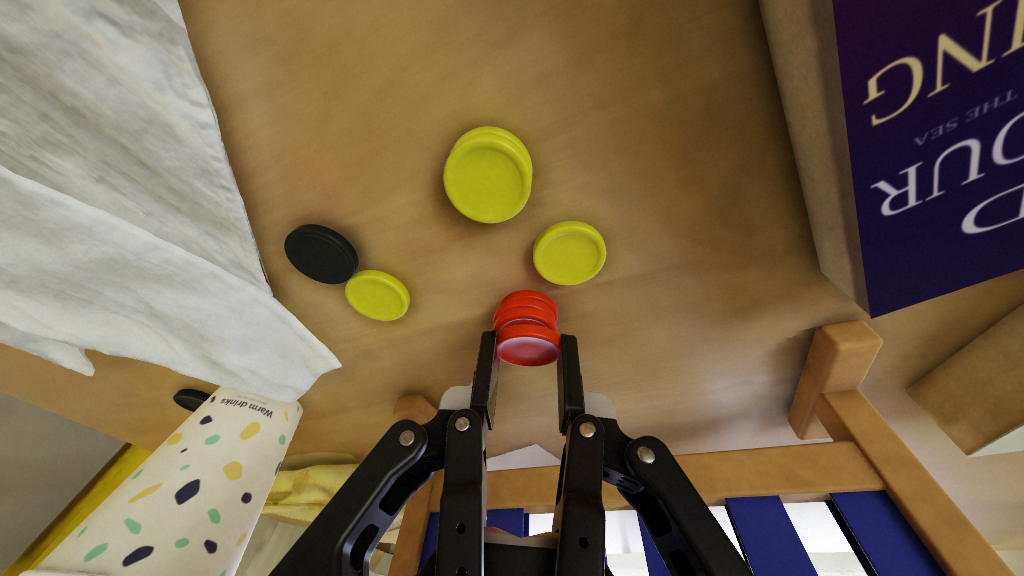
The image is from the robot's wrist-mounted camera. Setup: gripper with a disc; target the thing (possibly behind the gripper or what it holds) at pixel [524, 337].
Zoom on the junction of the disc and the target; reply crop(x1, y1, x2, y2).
crop(470, 270, 610, 410)
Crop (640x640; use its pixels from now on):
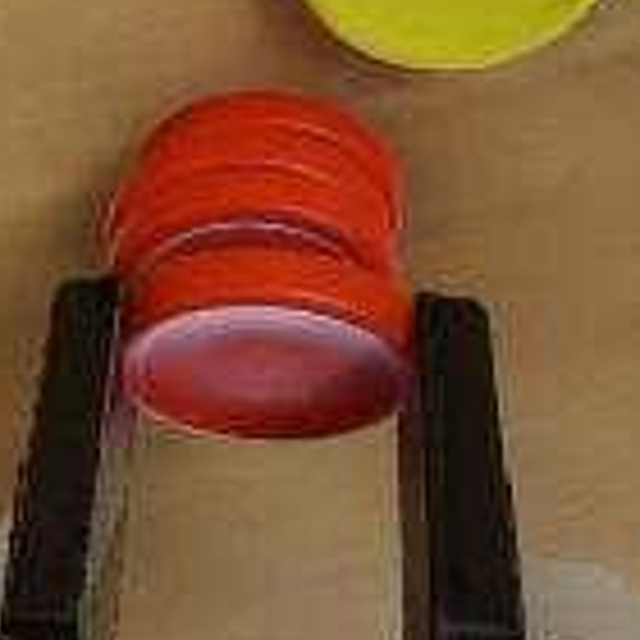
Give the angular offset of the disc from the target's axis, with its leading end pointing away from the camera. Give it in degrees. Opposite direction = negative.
-11
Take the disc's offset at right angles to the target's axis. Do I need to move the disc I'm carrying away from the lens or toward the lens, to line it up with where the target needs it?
I need to move it away from the lens.
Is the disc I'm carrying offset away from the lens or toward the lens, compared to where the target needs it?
It's offset toward the lens.
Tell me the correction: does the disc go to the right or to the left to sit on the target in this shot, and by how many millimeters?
To the left, 1.7 millimeters
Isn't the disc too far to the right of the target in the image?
Yes
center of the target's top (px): (251, 308)
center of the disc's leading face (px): (266, 327)
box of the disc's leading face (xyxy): [112, 244, 422, 398]
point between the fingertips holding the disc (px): (265, 334)
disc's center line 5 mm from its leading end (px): (264, 371)
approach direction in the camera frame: [0.06, -0.66, 0.75]
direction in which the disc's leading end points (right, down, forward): [0.07, -0.78, 0.62]
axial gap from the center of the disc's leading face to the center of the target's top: 6.7 mm
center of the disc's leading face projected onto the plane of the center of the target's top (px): (267, 277)
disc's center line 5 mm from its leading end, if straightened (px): (265, 366)
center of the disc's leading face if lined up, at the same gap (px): (249, 357)
